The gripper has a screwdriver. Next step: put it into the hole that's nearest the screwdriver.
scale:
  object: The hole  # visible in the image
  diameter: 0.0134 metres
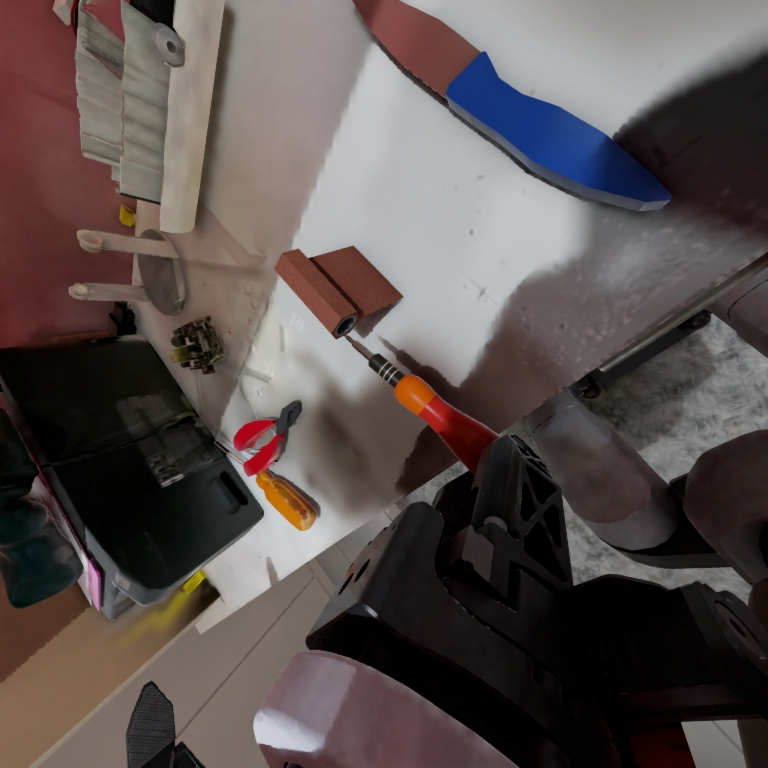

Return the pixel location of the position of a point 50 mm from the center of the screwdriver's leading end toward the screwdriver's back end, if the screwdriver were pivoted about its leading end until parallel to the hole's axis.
(403, 401)
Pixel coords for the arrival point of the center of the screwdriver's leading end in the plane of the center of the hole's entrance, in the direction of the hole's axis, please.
(335, 325)
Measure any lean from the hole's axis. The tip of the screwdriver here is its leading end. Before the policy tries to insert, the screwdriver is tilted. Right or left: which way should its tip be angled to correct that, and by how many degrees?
Right, 8 degrees
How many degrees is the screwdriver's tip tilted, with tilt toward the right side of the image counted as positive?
-8°
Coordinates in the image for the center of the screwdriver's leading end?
(343, 334)
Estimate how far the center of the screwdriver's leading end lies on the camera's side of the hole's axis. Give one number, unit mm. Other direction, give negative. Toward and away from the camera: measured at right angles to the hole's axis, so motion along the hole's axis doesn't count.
9.8
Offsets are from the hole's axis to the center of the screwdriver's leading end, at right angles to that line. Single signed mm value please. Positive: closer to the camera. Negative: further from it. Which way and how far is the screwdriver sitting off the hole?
9.8
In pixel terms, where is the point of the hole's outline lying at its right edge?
(354, 318)
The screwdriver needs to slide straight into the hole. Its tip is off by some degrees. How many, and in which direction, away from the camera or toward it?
2 degrees, away from the camera.
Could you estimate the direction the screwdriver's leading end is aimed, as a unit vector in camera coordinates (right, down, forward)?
[-0.74, -0.64, 0.21]
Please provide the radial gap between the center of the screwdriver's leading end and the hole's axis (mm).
10.6 mm
